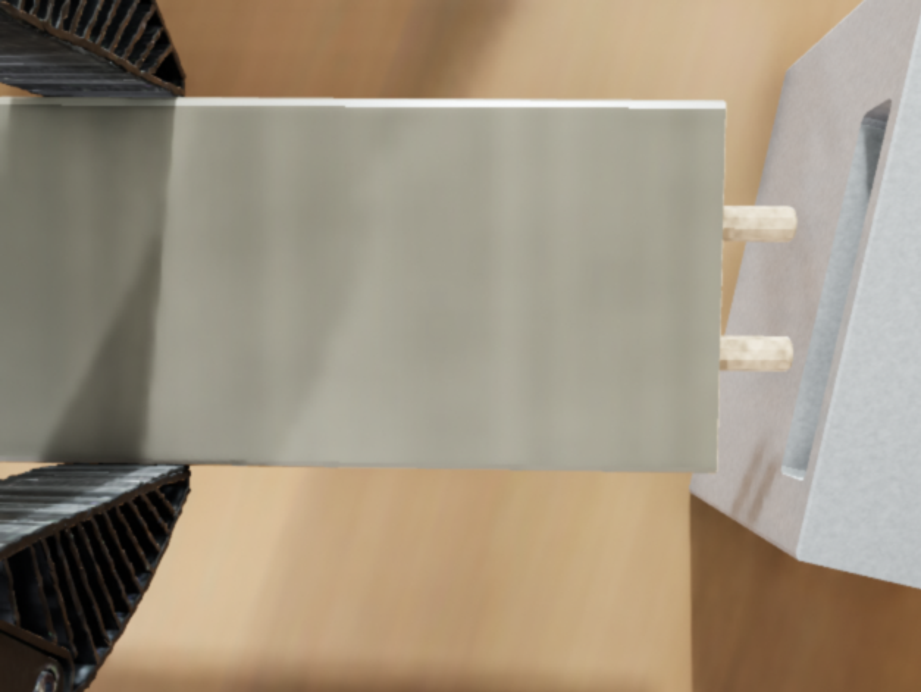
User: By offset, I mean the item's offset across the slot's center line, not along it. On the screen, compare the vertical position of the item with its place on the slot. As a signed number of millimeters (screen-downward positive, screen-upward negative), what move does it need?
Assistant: -1 mm

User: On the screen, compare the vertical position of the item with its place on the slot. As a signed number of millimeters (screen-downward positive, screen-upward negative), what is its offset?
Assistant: +1 mm

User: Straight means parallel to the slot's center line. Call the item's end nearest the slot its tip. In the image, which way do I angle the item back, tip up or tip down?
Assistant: Tip down
